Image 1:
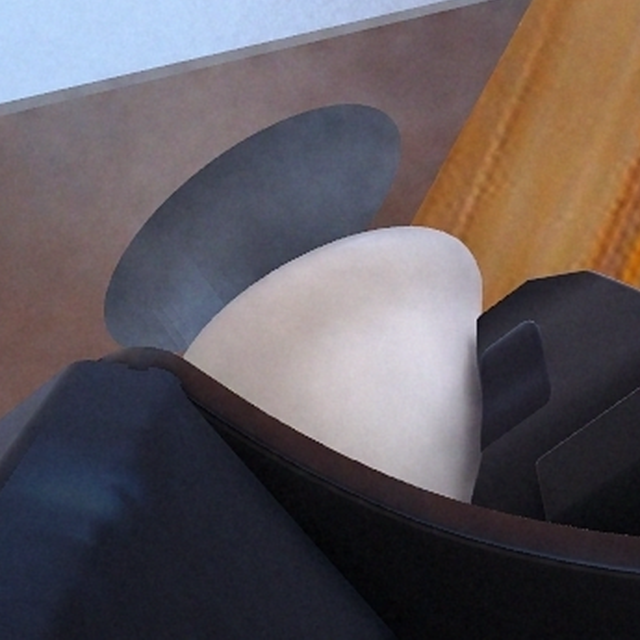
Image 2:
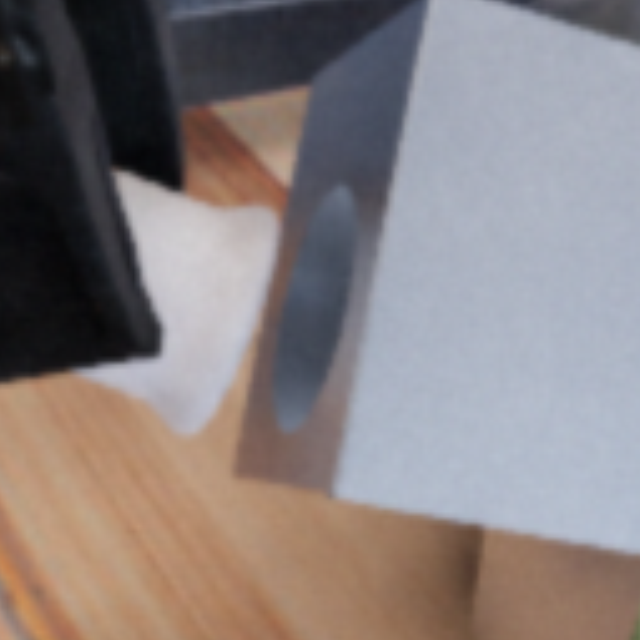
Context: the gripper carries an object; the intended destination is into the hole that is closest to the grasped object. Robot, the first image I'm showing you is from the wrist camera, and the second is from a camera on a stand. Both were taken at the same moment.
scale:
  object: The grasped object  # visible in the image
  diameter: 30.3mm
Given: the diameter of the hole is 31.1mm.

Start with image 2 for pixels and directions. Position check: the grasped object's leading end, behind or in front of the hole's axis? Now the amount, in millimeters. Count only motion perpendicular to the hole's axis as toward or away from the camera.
5.4 mm behind
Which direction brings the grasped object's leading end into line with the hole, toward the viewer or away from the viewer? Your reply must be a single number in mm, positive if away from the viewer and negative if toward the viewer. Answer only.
-5.4
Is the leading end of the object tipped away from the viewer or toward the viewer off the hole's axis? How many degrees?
1° toward
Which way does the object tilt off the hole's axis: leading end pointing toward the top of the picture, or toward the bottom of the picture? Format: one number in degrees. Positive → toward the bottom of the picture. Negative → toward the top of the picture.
8
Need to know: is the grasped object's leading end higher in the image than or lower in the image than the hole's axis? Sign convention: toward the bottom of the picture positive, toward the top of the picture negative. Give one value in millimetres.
4.1
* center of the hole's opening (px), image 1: (258, 236)
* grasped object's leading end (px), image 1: (320, 332)
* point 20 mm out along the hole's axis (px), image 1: (391, 409)
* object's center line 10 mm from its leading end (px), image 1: (371, 421)
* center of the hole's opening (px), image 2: (312, 308)
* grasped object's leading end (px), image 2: (233, 324)
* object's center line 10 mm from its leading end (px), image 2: (159, 296)
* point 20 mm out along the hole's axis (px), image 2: (155, 272)
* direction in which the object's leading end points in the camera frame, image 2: [0.87, 0.34, 0.37]
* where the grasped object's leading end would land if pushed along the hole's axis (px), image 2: (294, 338)
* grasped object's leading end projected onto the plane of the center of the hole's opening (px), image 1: (271, 267)
